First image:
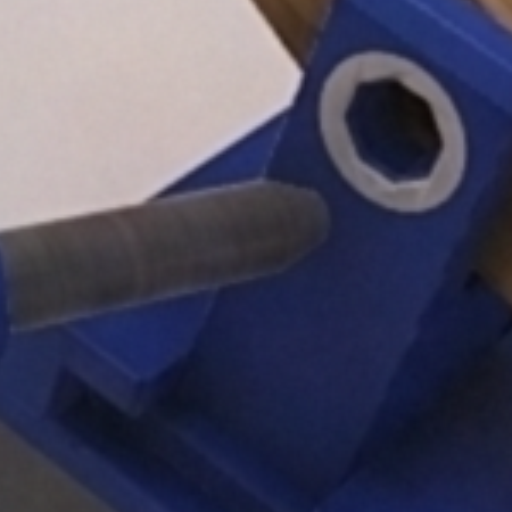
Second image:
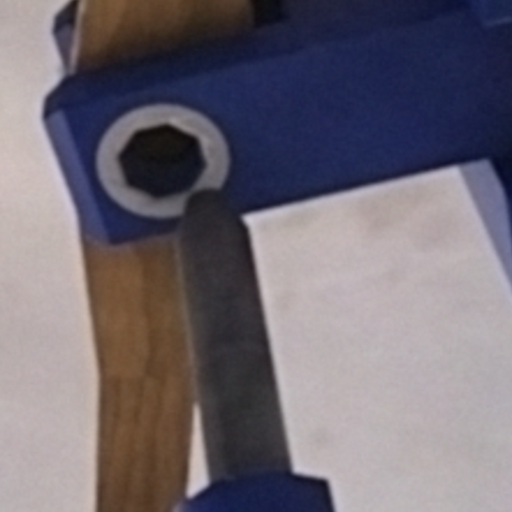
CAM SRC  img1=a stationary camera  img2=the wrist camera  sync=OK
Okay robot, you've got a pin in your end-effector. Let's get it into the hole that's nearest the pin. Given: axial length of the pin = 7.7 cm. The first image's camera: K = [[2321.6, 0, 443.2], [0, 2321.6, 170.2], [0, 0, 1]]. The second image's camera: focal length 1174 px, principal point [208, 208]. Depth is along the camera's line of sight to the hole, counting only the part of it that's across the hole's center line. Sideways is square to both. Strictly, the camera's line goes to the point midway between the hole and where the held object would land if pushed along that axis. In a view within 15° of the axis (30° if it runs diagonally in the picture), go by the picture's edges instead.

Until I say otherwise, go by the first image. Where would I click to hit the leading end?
[315, 216]

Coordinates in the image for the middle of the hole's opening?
[392, 132]

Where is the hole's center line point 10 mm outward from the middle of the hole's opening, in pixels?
[329, 177]

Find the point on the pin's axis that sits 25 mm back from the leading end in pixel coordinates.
[65, 268]

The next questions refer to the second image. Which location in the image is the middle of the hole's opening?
[162, 162]

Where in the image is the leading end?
[206, 198]

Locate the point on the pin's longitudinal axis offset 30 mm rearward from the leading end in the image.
[248, 459]

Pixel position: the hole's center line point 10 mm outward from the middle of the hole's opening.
[166, 210]

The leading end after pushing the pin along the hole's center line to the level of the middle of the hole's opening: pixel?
[200, 151]

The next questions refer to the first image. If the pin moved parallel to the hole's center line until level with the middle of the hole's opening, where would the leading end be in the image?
[377, 171]

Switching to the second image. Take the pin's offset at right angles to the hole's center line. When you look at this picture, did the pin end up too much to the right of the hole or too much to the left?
right

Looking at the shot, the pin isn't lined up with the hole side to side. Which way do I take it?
Left

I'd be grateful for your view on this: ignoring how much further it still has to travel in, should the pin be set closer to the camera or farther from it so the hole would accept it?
farther

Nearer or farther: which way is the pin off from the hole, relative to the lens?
Nearer

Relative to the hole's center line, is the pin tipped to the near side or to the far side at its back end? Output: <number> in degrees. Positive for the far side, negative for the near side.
+21

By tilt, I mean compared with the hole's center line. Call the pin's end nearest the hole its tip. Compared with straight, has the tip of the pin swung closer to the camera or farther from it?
closer

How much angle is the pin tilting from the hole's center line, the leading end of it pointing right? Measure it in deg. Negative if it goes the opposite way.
-2

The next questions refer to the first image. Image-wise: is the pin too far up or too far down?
Too far down

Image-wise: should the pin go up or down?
Up

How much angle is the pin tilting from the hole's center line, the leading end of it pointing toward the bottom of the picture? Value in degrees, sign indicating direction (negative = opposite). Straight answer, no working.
+19

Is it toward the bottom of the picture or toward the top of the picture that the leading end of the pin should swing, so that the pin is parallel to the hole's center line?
Up
